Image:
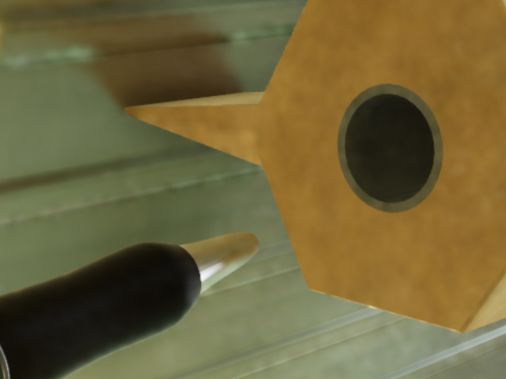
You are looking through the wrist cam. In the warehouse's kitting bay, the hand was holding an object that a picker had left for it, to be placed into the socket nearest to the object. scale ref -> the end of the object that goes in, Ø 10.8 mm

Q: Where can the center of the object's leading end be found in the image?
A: (251, 242)
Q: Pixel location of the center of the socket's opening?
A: (388, 148)
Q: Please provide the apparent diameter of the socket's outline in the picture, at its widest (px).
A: 109
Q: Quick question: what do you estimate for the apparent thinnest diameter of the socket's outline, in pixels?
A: 88
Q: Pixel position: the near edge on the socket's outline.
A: (433, 137)
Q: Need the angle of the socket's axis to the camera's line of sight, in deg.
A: 38
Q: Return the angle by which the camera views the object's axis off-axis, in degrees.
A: 39
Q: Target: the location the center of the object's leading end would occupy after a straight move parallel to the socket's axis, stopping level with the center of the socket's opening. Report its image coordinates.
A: (336, 222)
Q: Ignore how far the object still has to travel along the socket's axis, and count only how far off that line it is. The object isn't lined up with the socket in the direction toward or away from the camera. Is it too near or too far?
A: Too far
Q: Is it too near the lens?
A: No
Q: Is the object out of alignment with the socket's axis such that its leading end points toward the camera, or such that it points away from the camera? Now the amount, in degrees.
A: 7 degrees away
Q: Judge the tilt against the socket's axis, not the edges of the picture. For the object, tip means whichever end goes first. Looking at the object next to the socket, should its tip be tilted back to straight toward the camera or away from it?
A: Its tip should be tilted back toward the camera.
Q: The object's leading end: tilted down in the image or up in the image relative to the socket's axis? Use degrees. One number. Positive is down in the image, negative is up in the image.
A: -6
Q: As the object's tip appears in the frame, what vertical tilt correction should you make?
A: Tip tilted down
